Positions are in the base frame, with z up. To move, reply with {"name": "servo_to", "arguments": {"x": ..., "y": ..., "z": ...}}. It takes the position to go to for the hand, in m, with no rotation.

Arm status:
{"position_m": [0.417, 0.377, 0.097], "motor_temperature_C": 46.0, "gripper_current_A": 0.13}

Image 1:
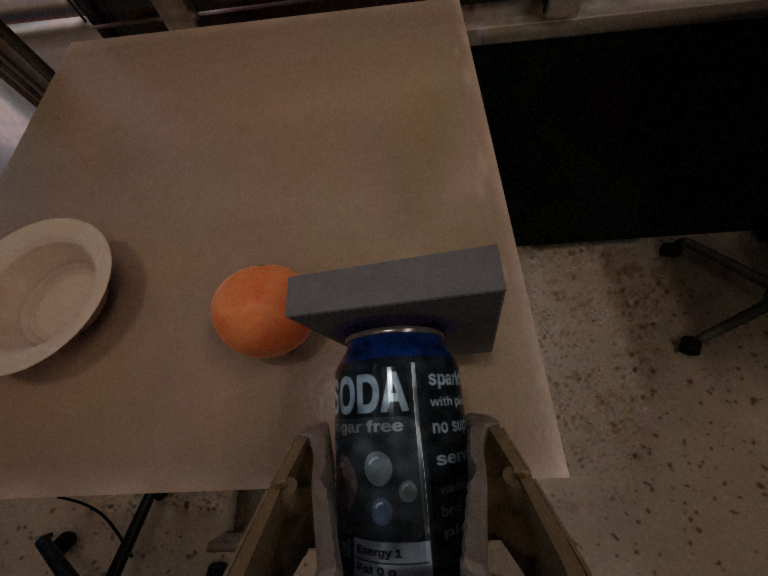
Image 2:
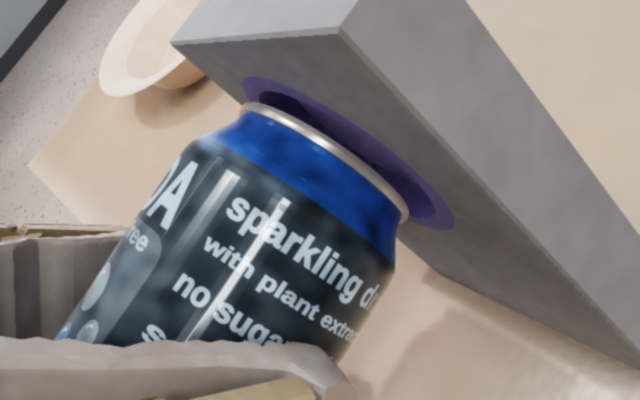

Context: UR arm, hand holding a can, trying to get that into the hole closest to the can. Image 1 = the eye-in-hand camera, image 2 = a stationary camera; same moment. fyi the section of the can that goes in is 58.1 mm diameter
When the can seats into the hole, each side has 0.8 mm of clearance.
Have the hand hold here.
{"name": "servo_to", "arguments": {"x": 0.417, "y": 0.377, "z": 0.097}}
